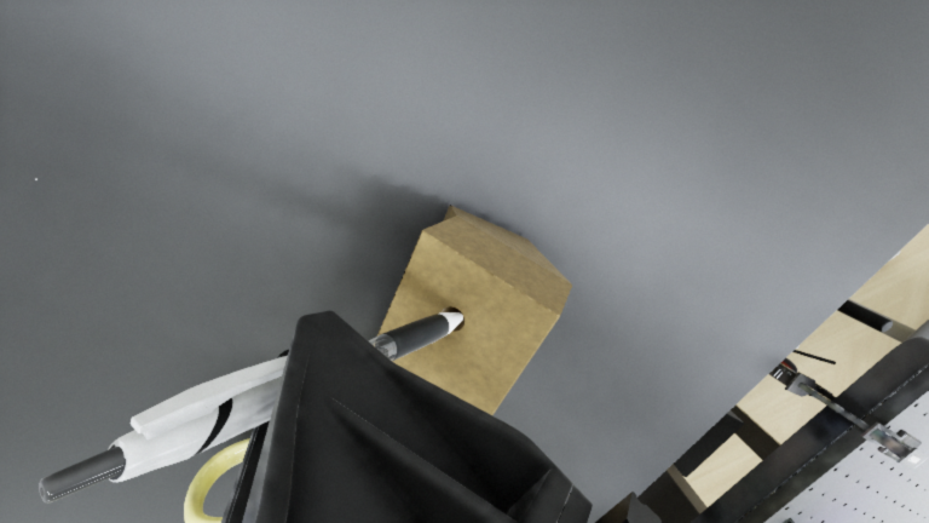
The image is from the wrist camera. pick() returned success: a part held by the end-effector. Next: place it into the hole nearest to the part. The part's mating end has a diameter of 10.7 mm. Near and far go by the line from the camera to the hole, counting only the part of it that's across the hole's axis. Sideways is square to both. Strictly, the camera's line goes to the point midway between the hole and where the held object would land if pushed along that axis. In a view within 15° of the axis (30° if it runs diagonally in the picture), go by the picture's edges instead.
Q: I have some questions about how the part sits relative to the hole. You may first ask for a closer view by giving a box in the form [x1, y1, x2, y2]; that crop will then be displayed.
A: [410, 260, 540, 390]
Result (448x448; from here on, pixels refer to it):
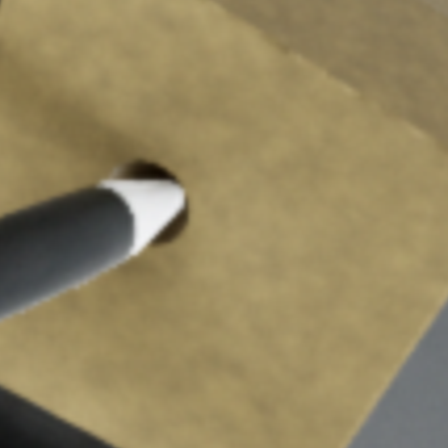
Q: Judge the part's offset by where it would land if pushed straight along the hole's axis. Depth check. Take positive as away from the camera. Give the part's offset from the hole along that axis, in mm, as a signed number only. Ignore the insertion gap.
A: -5.4
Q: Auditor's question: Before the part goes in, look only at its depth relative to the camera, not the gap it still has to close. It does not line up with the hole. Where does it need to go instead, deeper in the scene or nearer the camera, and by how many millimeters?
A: Deeper in the scene, 5.4 mm
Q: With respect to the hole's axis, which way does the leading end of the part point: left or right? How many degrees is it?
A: Right, 12°
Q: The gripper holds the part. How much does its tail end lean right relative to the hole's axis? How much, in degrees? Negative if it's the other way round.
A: -12
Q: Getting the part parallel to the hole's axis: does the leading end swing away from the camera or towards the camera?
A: Towards
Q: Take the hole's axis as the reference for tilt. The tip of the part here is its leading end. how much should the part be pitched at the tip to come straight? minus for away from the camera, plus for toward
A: +4°
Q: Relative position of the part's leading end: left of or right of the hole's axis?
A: Right
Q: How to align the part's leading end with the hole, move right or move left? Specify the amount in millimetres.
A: Left, 1.8 mm
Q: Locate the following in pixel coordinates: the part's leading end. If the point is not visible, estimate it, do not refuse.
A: (172, 195)
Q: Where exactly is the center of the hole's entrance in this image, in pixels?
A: (146, 203)
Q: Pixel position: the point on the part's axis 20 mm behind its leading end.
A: (94, 228)
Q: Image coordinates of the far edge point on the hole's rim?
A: (120, 229)
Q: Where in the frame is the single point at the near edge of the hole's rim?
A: (173, 175)
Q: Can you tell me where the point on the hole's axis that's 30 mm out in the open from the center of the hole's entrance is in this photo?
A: (46, 302)
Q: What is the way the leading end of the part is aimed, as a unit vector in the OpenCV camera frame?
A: [0.48, -0.08, 0.87]
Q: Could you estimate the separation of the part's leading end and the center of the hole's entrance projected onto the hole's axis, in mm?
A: 2.2 mm
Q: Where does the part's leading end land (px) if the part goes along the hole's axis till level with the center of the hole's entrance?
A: (178, 189)
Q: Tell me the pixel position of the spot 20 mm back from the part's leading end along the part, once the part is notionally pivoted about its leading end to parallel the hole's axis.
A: (110, 259)
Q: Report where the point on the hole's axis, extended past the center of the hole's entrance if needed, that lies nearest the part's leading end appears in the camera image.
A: (140, 209)
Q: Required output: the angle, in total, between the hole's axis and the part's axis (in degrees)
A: 12°
